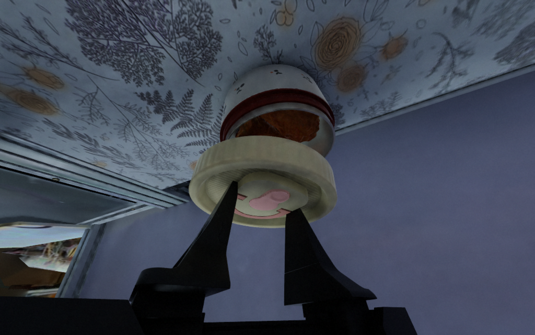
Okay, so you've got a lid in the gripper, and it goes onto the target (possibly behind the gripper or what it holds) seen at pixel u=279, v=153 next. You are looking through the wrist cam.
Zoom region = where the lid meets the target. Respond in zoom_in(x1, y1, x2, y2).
zoom_in(150, 40, 400, 290)
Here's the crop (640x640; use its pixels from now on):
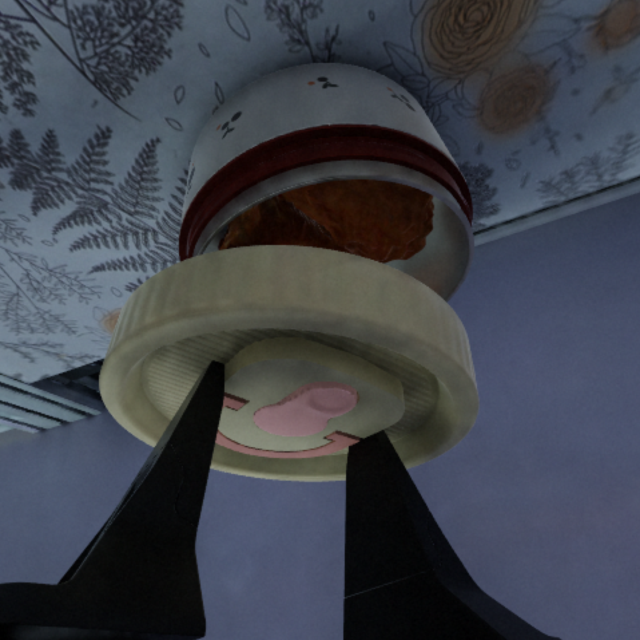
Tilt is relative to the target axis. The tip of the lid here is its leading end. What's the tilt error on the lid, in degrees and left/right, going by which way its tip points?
9° right
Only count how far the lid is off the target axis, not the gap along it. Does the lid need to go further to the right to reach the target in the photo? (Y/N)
Y
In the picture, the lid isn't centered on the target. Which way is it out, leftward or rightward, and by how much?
Leftward, 19 mm
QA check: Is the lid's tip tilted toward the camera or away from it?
The tip is tilted 6° away from the camera.
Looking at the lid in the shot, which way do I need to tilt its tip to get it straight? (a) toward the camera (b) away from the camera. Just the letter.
a
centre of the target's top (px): (332, 290)
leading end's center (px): (291, 371)
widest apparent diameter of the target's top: 290 px
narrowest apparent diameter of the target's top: 176 px
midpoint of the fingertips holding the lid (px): (288, 396)
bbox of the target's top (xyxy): [189, 174, 475, 355]
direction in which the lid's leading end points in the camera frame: [0.05, -0.80, 0.60]
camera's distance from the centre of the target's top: 16.6 cm
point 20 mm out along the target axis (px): (340, 334)
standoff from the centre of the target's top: 33 mm
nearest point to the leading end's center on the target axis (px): (346, 365)
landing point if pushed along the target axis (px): (283, 295)
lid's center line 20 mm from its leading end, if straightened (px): (297, 427)
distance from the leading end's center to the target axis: 19 mm
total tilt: 11 degrees
